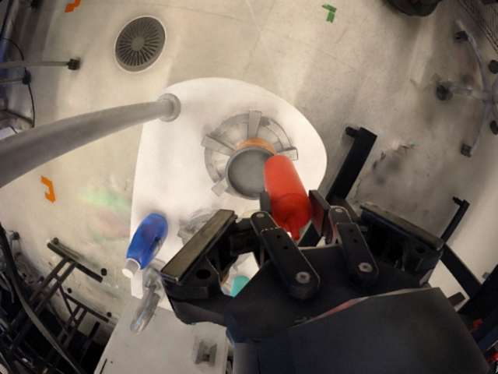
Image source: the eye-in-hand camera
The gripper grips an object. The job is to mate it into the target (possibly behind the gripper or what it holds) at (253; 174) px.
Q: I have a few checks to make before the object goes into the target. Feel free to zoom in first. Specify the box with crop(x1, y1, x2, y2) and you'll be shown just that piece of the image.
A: crop(170, 70, 360, 260)
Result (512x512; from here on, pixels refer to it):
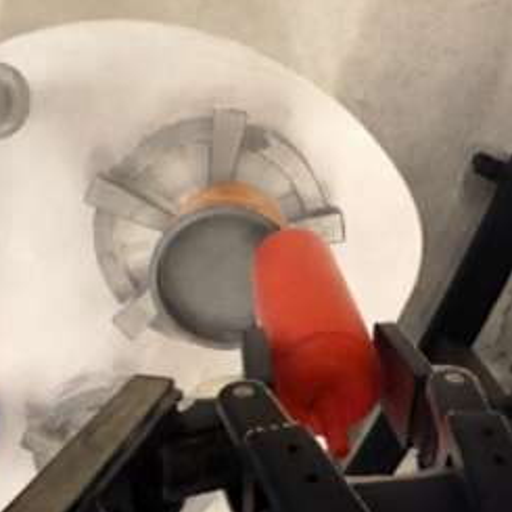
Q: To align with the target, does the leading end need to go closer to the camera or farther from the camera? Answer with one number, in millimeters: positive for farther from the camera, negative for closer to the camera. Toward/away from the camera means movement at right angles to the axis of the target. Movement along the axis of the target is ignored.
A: +5.4
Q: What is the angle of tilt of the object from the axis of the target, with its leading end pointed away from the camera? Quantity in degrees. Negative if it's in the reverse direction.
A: -5
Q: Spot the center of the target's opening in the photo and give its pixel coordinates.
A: [225, 281]
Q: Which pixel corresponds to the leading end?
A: [293, 265]
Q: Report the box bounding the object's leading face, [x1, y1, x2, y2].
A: [252, 226, 333, 302]
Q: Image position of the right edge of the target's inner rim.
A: [293, 273]
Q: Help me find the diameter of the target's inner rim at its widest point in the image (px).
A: 137
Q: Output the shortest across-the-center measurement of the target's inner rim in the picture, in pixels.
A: 128
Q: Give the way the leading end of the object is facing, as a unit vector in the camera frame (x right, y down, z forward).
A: [0.02, -0.48, 0.88]
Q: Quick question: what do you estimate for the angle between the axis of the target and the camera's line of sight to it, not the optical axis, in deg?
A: 20
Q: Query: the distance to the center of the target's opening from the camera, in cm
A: 24.4 cm
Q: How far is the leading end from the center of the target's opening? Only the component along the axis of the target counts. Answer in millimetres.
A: Can't tell exactly from this far: about 0 to 25 mm. A closer look would help.
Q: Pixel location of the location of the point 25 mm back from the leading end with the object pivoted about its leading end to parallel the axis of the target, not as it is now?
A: [299, 287]
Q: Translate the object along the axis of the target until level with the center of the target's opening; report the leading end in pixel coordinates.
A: [292, 261]
